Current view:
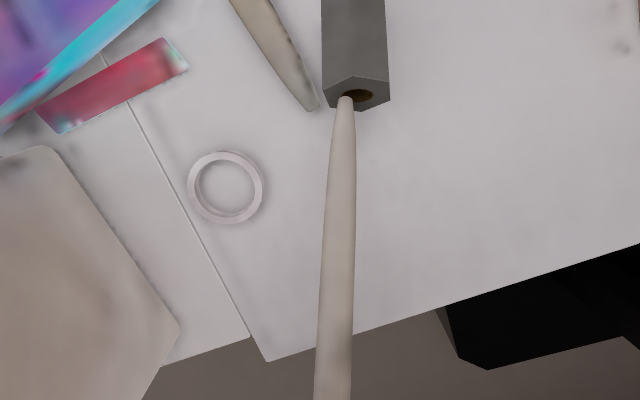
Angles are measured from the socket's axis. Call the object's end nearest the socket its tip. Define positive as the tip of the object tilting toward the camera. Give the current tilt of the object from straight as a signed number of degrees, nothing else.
-6.3
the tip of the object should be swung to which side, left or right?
left
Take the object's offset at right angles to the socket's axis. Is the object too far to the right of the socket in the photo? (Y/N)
N
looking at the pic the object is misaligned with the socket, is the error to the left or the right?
to the left
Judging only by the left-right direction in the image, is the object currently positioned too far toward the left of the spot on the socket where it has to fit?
Yes
